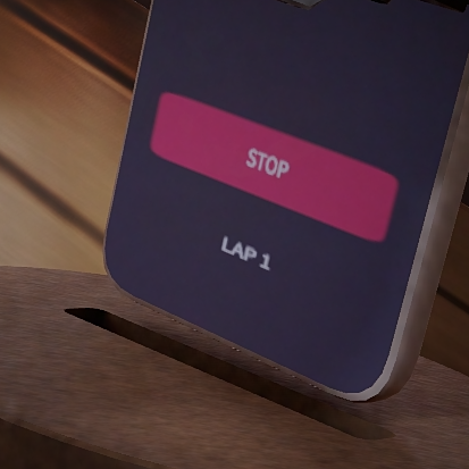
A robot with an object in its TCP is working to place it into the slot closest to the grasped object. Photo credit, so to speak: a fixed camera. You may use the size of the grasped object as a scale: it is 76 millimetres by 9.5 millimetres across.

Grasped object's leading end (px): [239, 348]
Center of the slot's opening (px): [220, 368]
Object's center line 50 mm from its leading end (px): [296, 103]
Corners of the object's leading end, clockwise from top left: [111, 295], [137, 292], [380, 405], [355, 411]
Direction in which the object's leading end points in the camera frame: [-0.20, 0.93, 0.32]
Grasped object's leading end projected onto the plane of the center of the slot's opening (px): [236, 362]
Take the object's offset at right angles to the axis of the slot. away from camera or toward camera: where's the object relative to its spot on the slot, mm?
away from camera, 8.0 mm
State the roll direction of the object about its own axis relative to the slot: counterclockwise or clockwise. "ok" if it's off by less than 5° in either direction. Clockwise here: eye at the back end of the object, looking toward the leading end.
ok
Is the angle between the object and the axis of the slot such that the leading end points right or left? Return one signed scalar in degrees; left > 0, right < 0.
0
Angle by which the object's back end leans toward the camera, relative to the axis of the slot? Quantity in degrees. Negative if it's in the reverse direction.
+5
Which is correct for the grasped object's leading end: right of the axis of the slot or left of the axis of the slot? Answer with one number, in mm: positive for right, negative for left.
+2.8
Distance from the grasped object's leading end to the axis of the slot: 8.5 mm
